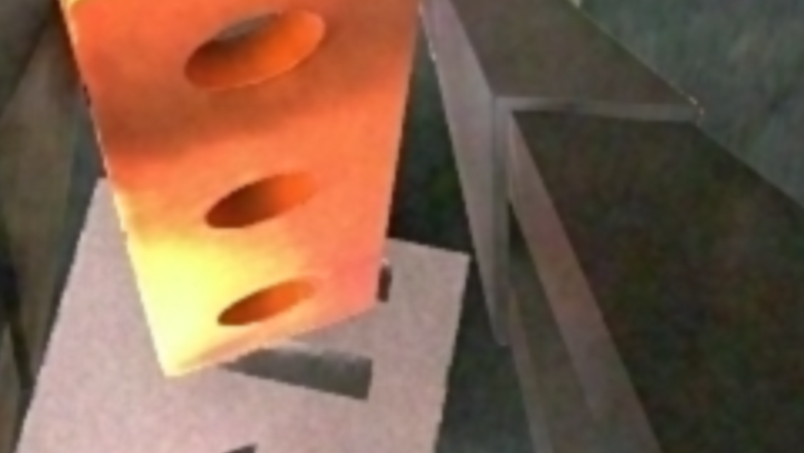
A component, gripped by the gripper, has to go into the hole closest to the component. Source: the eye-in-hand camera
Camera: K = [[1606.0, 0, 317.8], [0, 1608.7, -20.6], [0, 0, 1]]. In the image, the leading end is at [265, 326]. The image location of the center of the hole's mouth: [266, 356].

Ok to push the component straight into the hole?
No. Roll the component 32 deg clockwise, as seen from its tail end. Then slide it straight in.
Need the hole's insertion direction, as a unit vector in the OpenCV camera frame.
[0.00, 0.47, 0.88]
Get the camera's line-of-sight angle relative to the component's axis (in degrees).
16
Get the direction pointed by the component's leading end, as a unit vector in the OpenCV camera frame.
[-0.02, 0.48, 0.88]
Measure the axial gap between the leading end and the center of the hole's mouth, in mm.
16.7
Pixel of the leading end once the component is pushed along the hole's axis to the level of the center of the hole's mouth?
[269, 359]
